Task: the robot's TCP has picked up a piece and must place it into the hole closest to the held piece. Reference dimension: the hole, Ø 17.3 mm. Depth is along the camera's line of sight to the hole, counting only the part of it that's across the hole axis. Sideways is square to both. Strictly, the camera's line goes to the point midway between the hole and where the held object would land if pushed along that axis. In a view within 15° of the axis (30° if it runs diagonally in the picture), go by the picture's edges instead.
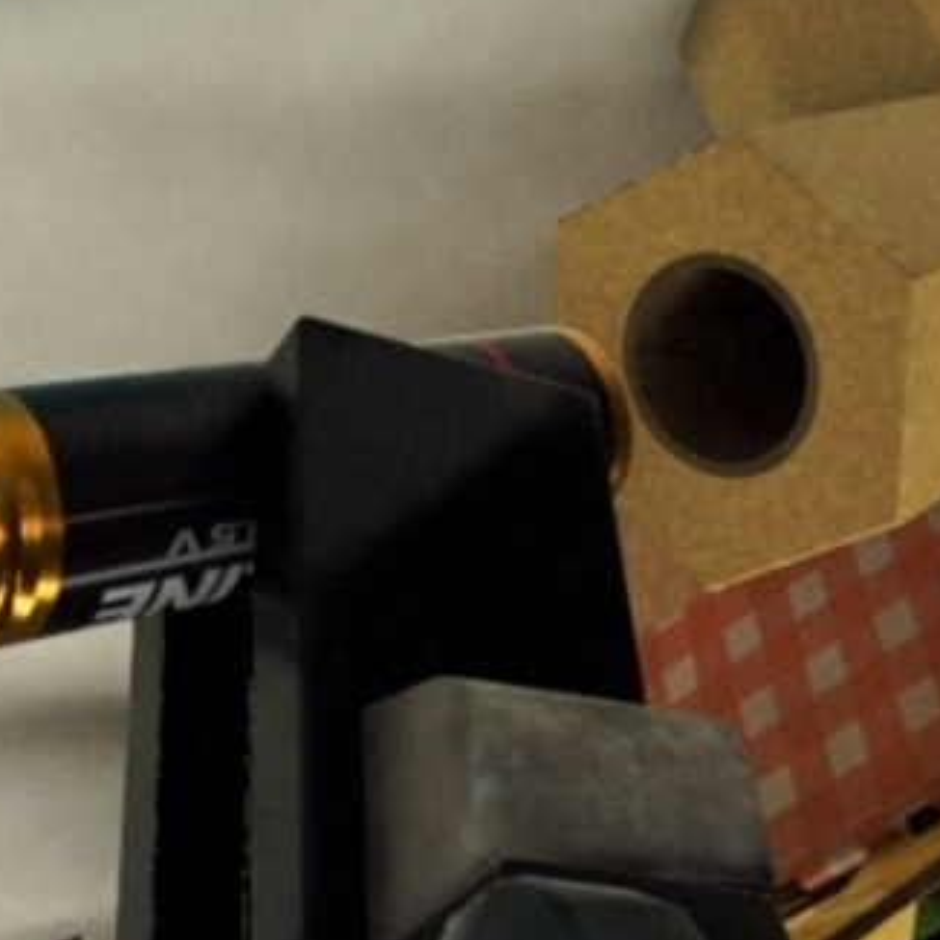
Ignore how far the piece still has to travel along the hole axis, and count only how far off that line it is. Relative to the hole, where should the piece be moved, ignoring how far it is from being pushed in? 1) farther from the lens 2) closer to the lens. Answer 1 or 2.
1
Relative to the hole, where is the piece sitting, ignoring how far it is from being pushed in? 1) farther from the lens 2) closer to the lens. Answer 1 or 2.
2
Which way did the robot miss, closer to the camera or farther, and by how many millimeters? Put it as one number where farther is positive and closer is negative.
-4 mm
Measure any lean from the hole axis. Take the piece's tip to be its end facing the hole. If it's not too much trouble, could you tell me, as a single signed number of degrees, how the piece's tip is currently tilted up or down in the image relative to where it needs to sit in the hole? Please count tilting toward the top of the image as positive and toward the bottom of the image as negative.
-9°
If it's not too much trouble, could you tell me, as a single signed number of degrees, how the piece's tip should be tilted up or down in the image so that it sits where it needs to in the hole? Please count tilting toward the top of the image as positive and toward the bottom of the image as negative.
+9°
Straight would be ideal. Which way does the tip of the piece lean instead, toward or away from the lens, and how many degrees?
Toward the lens, 11°
